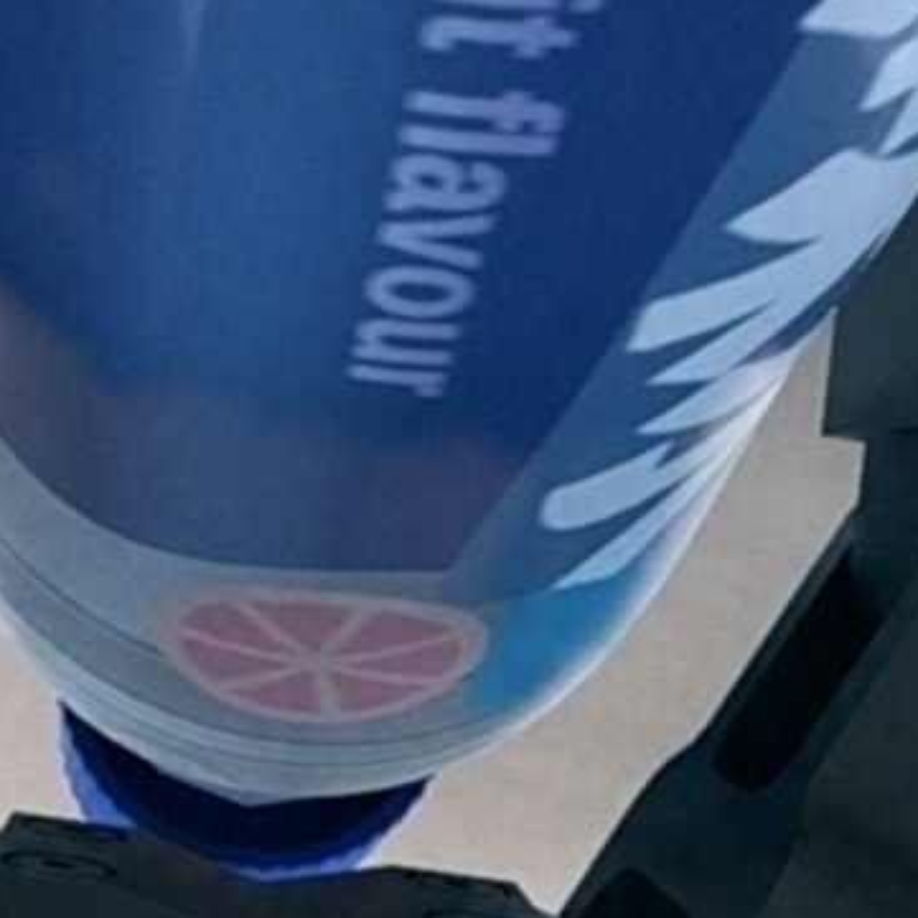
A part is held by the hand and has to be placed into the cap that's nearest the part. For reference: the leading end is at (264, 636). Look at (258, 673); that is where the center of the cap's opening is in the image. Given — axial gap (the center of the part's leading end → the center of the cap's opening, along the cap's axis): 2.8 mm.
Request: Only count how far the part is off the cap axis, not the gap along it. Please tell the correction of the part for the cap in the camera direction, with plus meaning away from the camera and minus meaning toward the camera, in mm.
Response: -2.9 mm
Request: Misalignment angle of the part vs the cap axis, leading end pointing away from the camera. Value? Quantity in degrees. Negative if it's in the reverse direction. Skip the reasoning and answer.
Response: 1.4
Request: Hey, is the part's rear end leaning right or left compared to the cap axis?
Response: left
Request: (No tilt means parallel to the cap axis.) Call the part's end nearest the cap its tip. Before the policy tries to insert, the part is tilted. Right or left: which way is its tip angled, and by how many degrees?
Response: Right, 3.2 degrees
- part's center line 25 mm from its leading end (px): (284, 536)
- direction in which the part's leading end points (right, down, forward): [-0.06, 0.48, 0.88]
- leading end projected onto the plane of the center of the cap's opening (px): (261, 646)
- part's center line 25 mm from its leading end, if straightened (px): (300, 536)
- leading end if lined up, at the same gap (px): (261, 663)
